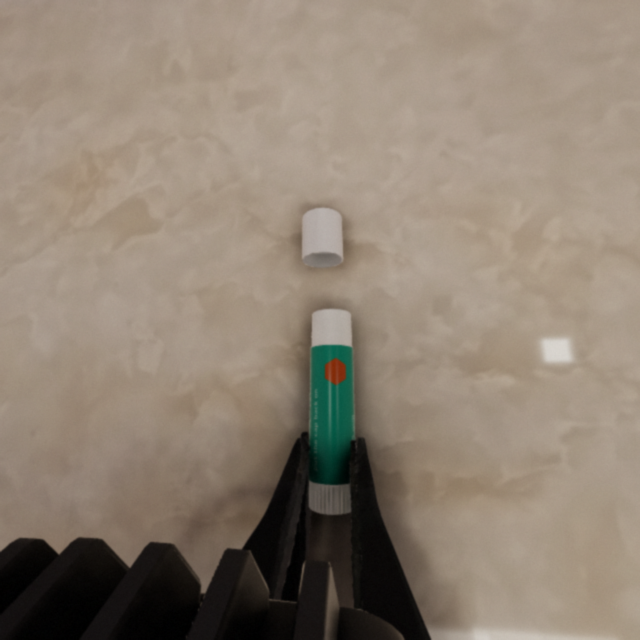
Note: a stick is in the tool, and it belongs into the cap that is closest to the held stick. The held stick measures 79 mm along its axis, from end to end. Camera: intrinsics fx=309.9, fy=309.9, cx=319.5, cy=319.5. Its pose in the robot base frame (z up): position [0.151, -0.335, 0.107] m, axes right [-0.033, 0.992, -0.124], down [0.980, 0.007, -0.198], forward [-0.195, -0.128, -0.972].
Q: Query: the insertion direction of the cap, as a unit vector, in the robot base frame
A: [-1.00, -0.04, 0.00]
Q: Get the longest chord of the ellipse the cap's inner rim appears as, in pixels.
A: 38 px
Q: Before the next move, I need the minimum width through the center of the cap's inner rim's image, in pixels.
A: 15 px
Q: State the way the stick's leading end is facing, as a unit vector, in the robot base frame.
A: [-1.00, -0.04, -0.07]
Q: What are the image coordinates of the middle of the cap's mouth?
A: [322, 260]
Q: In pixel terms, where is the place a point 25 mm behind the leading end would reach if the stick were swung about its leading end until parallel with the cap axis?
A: [332, 369]
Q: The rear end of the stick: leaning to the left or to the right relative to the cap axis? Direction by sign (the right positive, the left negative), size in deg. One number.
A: -1
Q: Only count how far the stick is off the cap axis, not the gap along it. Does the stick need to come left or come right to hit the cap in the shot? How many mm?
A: Left, 3.7 mm
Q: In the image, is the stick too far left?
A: No
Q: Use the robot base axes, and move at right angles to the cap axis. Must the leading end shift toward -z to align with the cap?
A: No
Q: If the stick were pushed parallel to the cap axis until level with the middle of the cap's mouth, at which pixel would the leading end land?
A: [330, 261]
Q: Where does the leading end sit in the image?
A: [331, 314]
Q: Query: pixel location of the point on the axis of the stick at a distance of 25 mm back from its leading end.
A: [331, 368]
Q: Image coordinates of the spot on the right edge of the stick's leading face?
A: [350, 314]
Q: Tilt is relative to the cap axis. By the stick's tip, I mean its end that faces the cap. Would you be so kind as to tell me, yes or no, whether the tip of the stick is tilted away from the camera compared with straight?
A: Yes
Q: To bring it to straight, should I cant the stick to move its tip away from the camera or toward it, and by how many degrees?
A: Tip toward the camera, 4°
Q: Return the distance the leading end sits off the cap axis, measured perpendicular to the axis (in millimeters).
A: 4.1 mm
